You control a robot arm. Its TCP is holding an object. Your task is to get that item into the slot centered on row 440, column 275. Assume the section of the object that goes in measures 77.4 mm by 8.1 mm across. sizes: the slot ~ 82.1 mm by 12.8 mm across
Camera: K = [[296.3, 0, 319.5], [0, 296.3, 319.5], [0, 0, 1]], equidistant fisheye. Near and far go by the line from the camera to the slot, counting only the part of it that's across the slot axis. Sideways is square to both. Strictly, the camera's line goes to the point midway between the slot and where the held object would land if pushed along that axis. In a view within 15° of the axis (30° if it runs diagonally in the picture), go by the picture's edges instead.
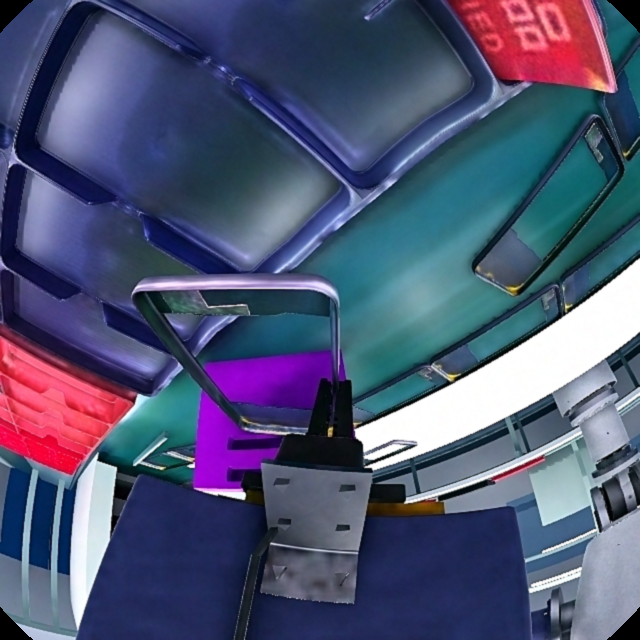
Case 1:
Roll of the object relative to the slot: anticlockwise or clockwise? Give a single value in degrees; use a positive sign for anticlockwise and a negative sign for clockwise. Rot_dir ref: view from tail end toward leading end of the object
-10
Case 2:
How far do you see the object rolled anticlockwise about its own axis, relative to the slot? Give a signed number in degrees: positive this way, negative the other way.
-10
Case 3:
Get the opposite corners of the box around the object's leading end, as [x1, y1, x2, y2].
[248, 423, 332, 438]
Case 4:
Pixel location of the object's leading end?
(289, 431)
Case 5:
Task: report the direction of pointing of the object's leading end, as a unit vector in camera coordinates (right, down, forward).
[0.05, 0.60, 0.79]
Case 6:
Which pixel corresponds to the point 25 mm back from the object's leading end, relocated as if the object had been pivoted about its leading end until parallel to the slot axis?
(284, 419)
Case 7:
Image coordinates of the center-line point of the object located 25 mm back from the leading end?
(284, 421)
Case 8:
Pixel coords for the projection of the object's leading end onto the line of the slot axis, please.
(274, 438)
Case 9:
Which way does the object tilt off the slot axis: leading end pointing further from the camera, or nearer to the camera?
further
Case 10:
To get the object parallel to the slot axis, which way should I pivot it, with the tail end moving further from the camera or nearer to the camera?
further
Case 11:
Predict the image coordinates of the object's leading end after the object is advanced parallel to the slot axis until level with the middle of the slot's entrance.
(290, 433)
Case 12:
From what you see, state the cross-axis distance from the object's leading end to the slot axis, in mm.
13.3
